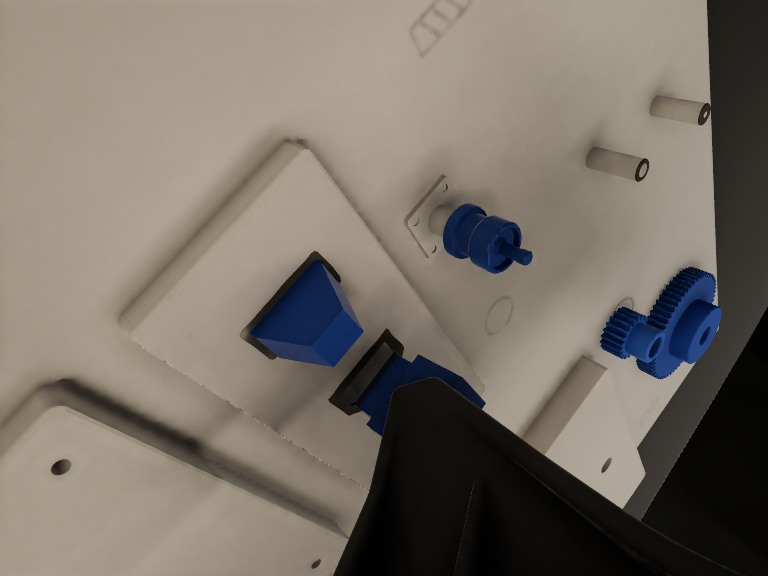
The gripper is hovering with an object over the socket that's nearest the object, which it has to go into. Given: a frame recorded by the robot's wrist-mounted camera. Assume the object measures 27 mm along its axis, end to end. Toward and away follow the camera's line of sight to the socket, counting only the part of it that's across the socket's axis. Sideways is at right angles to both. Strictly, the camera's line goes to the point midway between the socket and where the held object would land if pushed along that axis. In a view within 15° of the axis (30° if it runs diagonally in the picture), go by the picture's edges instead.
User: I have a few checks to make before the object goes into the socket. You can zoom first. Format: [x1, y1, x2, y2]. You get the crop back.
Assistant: [300, 310, 430, 440]
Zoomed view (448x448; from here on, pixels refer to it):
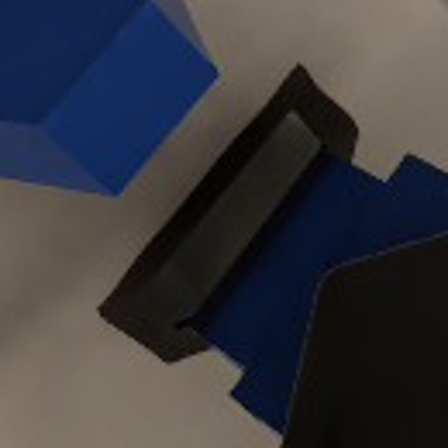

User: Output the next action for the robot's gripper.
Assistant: Swing the object's tail end 3° down in the image and 12° away from the camera, pivoting on its leading end. Then push it straight in.
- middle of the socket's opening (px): (246, 228)
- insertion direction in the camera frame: [-0.64, -0.38, 0.67]
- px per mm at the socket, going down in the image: 13.0
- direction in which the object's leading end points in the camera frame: [-0.57, -0.22, 0.79]
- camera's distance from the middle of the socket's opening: 15.7 cm
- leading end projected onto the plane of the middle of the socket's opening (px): (243, 231)
